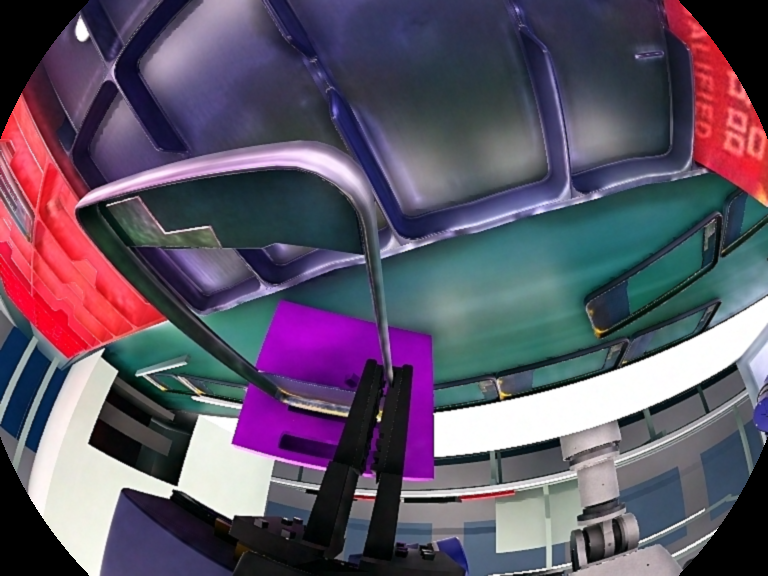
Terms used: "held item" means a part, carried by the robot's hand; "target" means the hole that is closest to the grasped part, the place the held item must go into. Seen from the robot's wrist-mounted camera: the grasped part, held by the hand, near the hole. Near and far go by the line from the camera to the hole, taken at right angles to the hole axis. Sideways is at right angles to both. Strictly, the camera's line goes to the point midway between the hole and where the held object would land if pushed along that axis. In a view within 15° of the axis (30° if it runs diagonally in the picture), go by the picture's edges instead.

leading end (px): (337, 409)
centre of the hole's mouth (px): (347, 414)
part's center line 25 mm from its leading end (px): (327, 401)
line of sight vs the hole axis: 20°
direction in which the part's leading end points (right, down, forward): [0.06, 0.58, 0.81]
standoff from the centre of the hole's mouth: 10 mm
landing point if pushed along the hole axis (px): (335, 414)
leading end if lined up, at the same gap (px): (350, 410)

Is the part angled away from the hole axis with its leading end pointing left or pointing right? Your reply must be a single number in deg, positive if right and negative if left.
+15

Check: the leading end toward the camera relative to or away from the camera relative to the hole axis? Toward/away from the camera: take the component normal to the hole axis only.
toward

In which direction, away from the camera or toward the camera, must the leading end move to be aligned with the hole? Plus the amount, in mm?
4 mm away

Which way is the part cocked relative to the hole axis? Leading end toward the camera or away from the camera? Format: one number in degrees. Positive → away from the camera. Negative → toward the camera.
+15

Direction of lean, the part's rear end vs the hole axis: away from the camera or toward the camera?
toward

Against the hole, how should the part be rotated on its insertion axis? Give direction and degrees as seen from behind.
Anticlockwise 4°

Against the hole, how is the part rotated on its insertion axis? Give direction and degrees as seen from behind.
Clockwise 4°
